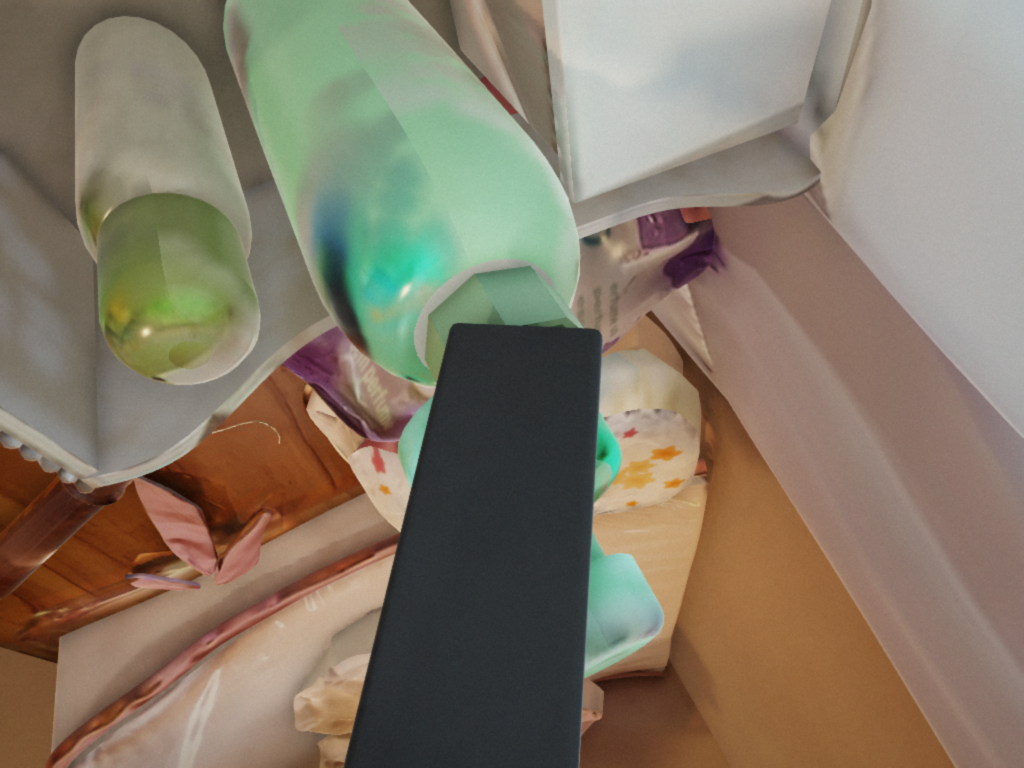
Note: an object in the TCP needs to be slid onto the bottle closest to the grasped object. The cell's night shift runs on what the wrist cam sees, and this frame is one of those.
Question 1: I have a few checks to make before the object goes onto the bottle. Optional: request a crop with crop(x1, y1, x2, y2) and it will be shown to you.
crop(130, 228, 670, 768)
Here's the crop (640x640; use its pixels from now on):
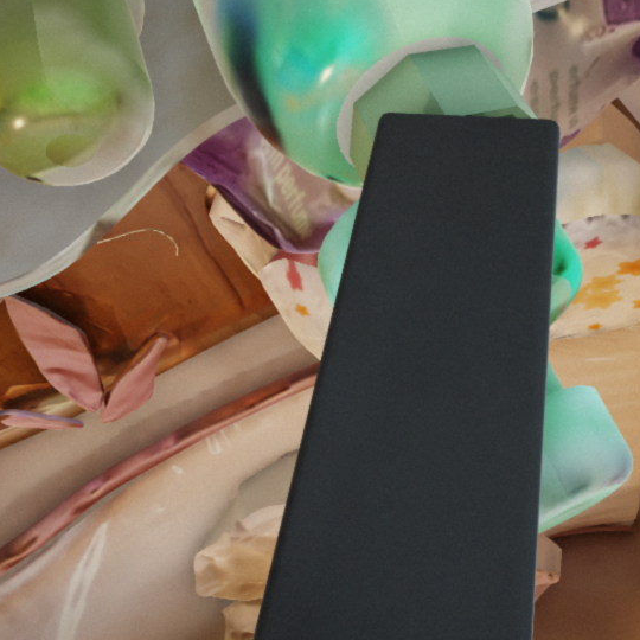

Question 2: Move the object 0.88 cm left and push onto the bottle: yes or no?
No. That move goes the wrong way. Tilt the object's rear end 5° towards the camera, pivoting on its leading end. Move the object 0.88 cm right. Then slide it straight on.

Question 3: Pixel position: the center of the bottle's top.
x=467, y=178

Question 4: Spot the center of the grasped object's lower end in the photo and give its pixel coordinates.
x=426, y=228

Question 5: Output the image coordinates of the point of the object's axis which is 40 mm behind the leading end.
x=560, y=494

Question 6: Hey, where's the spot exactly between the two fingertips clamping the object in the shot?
x=478, y=224

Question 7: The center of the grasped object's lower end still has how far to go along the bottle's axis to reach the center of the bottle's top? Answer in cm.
0.38 cm

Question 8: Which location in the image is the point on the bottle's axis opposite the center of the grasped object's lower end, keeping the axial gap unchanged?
x=478, y=197

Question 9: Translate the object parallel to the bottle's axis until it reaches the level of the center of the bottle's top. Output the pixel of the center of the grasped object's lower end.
x=416, y=209
